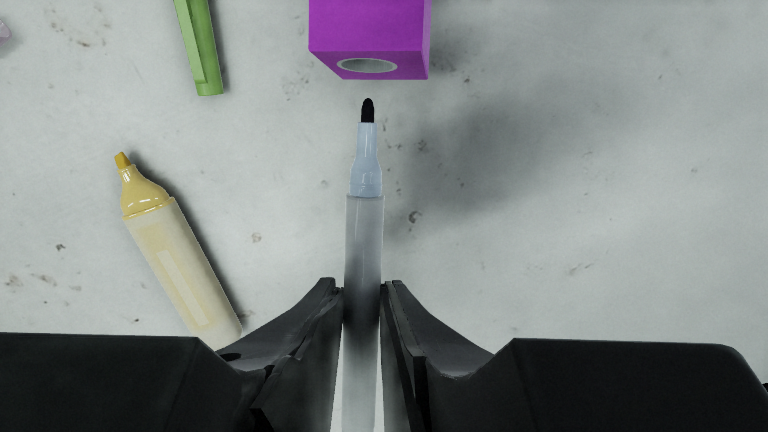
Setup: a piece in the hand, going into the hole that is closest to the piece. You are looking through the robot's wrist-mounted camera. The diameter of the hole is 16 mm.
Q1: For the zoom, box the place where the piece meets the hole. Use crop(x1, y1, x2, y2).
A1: crop(260, 20, 500, 260)
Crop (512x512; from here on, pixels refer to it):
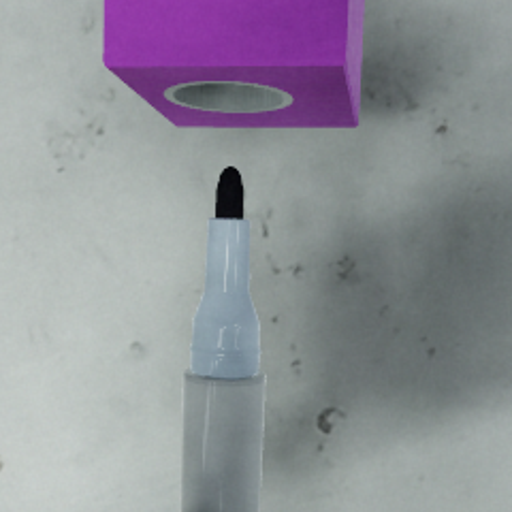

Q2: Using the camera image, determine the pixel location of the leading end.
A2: (230, 166)

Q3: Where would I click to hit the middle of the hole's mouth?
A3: (228, 97)

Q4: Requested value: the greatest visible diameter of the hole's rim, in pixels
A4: 112 px

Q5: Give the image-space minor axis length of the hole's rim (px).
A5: 27 px

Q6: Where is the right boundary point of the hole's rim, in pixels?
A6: (284, 100)

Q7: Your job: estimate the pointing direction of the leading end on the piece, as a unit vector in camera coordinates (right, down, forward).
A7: [0.04, -0.97, -0.24]

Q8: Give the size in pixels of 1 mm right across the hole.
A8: 6.9

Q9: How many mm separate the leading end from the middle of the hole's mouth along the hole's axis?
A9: 9.2 mm

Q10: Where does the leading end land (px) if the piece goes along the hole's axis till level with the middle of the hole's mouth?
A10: (232, 102)

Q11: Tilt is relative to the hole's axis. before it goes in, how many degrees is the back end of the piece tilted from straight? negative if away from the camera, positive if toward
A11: -7°

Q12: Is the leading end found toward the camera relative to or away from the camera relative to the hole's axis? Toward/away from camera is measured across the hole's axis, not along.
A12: Away

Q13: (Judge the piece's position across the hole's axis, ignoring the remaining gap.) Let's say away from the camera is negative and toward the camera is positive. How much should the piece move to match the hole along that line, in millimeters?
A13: +2.3 mm
